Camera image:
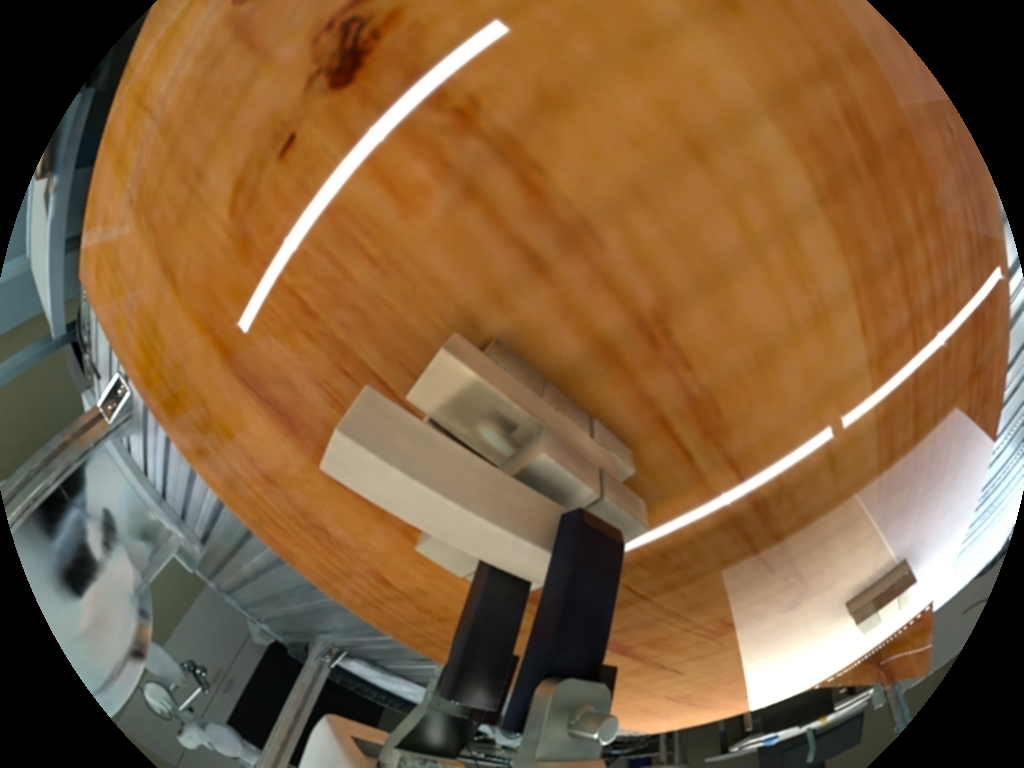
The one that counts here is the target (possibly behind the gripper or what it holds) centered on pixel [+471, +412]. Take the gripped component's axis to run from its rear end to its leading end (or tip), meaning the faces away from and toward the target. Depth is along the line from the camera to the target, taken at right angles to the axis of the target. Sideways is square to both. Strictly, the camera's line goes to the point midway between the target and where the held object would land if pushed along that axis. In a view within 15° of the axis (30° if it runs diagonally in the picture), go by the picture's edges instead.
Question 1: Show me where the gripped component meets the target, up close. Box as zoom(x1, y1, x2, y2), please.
zoom(230, 230, 670, 670)
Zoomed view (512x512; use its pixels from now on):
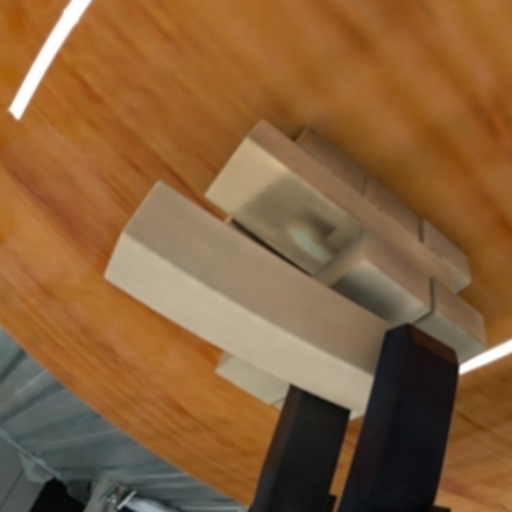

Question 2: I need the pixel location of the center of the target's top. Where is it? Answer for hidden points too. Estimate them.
(281, 211)

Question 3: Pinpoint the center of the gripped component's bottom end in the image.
(286, 295)

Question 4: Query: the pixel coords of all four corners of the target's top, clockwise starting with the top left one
(246, 134), (366, 227), (311, 277), (201, 196)

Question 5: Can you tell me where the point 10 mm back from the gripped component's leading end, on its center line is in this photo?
(273, 332)

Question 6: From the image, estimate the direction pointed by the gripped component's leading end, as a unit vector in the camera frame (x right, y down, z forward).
[0.22, -0.65, 0.73]

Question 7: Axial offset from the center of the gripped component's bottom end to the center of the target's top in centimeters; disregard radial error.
2.5 cm

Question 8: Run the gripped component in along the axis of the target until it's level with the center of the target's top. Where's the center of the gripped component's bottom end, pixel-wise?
(307, 235)

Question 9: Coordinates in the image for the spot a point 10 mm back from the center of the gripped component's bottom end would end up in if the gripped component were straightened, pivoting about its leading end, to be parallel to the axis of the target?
(275, 326)

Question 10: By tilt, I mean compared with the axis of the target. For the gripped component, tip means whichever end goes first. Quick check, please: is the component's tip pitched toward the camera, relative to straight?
Yes

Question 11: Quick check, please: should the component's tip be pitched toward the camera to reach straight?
No

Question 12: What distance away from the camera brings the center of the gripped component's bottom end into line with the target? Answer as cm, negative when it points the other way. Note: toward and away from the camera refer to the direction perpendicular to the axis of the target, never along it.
-0.4
